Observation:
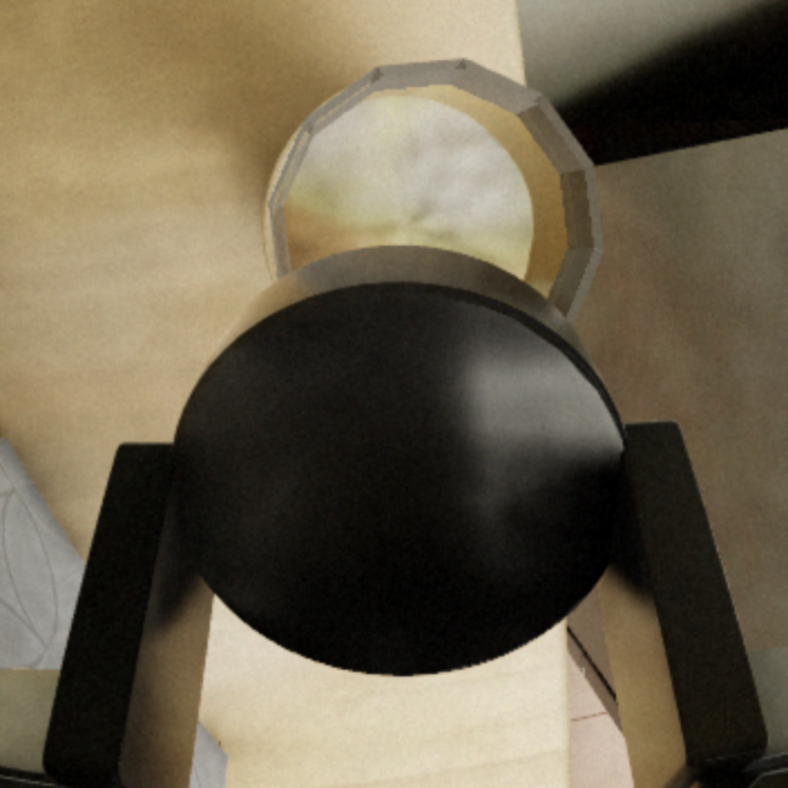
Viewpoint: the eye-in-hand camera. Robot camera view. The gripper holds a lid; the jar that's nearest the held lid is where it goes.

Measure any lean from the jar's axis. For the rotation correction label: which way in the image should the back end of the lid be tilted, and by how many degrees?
Right, 7°

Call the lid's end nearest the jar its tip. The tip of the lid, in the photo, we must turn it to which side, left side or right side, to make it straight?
left

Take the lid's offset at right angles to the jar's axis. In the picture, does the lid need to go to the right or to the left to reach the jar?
It needs to go to the right.

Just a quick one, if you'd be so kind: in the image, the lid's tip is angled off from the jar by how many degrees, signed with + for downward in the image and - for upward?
-12°

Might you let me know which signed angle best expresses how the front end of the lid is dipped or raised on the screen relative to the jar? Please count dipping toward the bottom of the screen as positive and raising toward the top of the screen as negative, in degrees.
-12°

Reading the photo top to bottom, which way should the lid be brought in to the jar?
Toward the top
